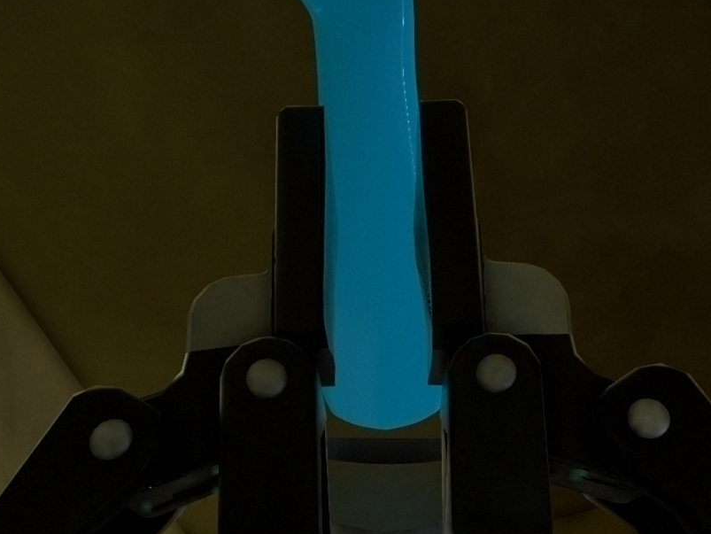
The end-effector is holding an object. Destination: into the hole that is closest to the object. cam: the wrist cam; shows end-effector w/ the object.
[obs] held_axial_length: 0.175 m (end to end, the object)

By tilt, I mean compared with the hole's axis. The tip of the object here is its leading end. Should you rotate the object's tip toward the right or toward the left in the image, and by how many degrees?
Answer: Toward the left, 3°

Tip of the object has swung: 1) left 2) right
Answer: 2

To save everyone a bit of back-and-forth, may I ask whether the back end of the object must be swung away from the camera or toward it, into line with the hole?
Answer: Away

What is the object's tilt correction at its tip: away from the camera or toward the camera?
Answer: The tip needs 10° toward the camera.

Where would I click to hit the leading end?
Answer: (386, 421)

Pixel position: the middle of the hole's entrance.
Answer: (386, 450)

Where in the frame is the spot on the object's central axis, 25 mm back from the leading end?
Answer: (381, 339)

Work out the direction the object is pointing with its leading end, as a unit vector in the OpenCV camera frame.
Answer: [0.02, 0.74, 0.68]

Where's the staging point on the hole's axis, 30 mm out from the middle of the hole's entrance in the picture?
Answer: (390, 339)

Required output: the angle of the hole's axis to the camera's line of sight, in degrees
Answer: 47
